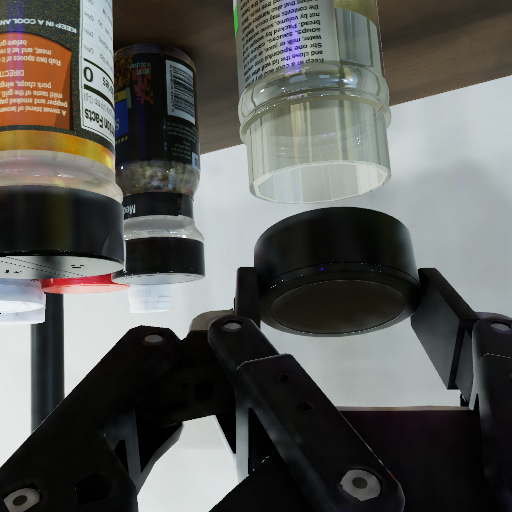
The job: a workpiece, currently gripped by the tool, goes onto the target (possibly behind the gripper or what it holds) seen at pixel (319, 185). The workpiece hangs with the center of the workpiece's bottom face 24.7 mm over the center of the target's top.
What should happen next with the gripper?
Tilt the workpiece's rear end 21° away from the camera, pivoting on its leading end. Shift the workpiece 0.002 m left and 0.002 m away from the camera. Then guide it straight on.

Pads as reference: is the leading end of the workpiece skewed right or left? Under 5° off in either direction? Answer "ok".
ok

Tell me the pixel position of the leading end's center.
[331, 251]

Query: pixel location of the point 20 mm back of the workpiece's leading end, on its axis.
[336, 303]

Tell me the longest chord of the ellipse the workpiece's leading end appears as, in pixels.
159 px

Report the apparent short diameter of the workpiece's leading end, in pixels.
78 px

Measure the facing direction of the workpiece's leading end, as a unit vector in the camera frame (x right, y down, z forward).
[0.00, -0.87, 0.49]

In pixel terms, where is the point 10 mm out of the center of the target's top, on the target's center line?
[321, 212]

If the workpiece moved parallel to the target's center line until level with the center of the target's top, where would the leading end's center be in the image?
[325, 183]

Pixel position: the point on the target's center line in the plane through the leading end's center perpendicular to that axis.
[325, 252]
